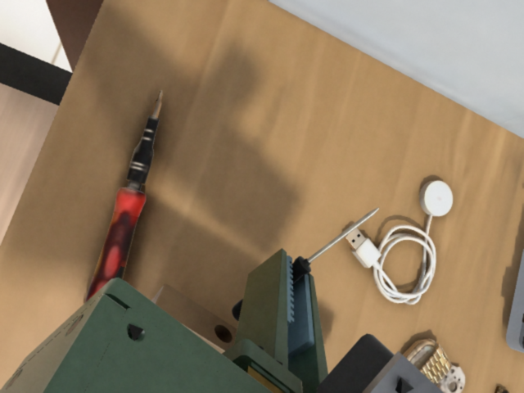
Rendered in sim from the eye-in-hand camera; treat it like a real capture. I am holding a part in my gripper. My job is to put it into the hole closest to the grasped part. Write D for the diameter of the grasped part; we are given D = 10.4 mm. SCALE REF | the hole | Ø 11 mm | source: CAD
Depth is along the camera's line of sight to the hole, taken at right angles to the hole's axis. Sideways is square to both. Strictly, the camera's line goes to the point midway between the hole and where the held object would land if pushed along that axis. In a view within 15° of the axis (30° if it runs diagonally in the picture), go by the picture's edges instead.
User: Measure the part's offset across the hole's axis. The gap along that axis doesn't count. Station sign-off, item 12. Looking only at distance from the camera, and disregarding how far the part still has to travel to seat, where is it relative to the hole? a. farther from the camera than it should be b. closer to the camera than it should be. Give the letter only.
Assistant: a

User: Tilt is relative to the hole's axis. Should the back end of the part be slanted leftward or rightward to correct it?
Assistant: It should be slanted leftward.

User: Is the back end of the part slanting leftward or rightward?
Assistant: It slants rightward.

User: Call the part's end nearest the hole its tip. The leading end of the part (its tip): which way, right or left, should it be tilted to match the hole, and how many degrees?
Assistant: Right, 9°
